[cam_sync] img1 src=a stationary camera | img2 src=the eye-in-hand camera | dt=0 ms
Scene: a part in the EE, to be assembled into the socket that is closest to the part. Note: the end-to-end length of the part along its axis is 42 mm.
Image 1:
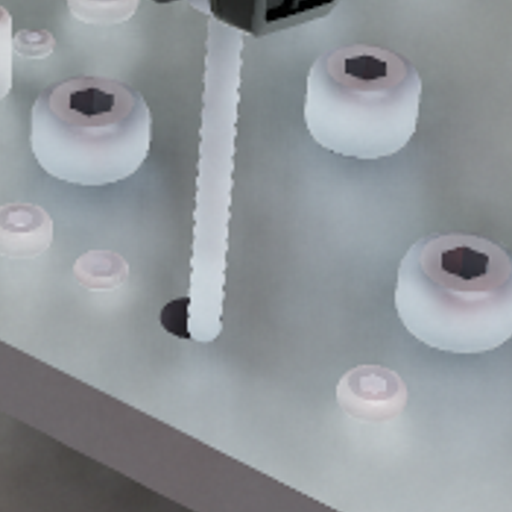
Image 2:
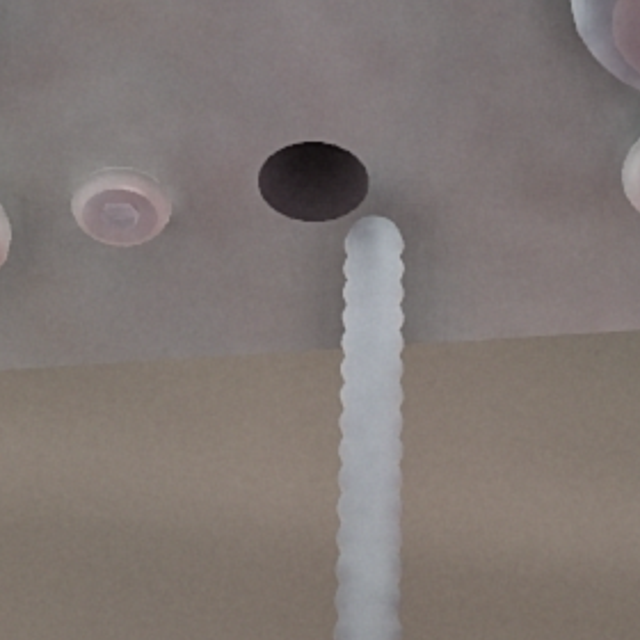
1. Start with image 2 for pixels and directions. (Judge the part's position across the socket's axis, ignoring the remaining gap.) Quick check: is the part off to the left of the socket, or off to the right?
It's off to the right.
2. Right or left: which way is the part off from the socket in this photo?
It's off to the right.
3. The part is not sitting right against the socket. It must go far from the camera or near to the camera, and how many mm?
Near to the camera, by 2.3 mm.
